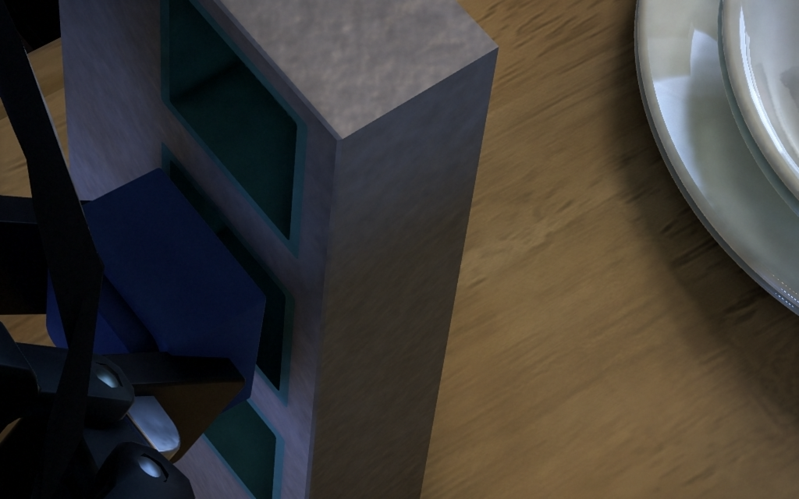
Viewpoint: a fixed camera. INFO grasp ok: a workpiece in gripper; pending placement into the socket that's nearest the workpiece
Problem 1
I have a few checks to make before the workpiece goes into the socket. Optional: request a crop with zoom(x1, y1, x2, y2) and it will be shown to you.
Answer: zoom(0, 79, 420, 499)
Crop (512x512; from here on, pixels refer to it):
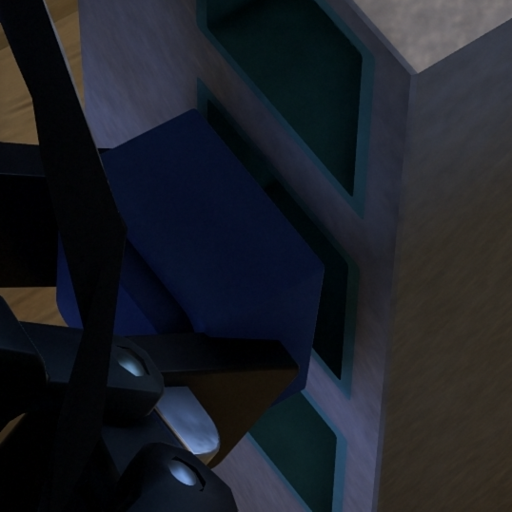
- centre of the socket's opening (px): (275, 241)
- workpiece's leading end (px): (252, 249)
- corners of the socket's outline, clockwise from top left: (207, 96), (348, 264), (340, 381), (208, 221)
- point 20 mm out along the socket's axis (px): (157, 312)
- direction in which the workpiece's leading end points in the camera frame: [0.79, -0.43, 0.43]
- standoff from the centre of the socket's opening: 4 mm
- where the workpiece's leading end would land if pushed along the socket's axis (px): (274, 235)
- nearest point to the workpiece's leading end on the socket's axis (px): (252, 255)
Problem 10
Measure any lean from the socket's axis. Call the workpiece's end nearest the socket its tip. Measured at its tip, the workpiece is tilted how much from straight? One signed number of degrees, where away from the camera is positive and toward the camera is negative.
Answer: +4°
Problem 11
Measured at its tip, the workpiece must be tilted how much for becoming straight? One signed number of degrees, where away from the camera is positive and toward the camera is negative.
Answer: -4°
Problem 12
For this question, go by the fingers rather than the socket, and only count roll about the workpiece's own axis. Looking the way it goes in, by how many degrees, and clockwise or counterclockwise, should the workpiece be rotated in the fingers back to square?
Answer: It should be rotated 2° clockwise back to square.
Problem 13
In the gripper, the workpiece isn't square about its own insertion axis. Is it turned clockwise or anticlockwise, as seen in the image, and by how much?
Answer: anticlockwise, 2°
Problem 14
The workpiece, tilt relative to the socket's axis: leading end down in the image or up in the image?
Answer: down
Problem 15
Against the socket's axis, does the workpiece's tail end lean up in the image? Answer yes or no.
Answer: yes
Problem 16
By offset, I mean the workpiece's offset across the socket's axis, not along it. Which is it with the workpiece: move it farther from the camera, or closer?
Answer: Move it farther from the camera, 1 mm.
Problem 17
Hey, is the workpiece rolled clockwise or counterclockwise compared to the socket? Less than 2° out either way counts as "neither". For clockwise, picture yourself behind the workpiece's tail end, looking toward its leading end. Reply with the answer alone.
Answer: neither
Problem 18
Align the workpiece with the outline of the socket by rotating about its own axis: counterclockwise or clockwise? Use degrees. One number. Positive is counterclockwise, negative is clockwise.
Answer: -1
